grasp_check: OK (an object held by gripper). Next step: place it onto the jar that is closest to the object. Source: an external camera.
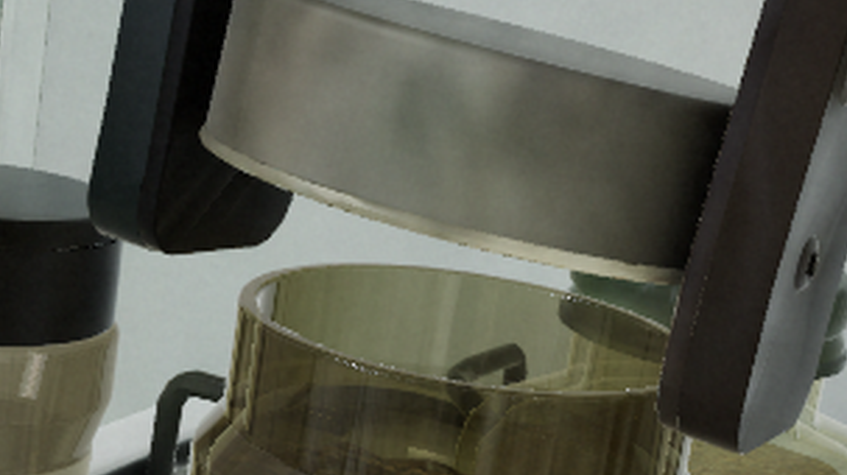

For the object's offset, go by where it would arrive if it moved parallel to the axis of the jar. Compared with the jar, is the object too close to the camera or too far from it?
Too close

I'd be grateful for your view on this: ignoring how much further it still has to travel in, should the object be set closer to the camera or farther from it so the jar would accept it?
farther

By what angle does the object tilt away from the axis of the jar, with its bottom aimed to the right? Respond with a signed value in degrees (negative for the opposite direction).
-5.2

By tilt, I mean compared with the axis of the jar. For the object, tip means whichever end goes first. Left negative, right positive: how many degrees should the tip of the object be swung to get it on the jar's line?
5.2°

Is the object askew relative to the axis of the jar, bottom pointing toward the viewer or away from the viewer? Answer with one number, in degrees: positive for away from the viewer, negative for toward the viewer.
-2.9

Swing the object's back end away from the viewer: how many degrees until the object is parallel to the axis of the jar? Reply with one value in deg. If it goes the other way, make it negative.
-2.9
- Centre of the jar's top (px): (473, 323)
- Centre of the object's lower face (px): (478, 205)
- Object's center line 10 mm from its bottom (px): (509, 83)
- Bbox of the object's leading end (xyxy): [198, 129, 753, 290]
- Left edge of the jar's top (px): (238, 286)
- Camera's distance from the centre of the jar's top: 16.8 cm
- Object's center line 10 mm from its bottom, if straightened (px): (497, 81)
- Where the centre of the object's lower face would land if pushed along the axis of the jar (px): (458, 333)
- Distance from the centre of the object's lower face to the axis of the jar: 4.2 mm
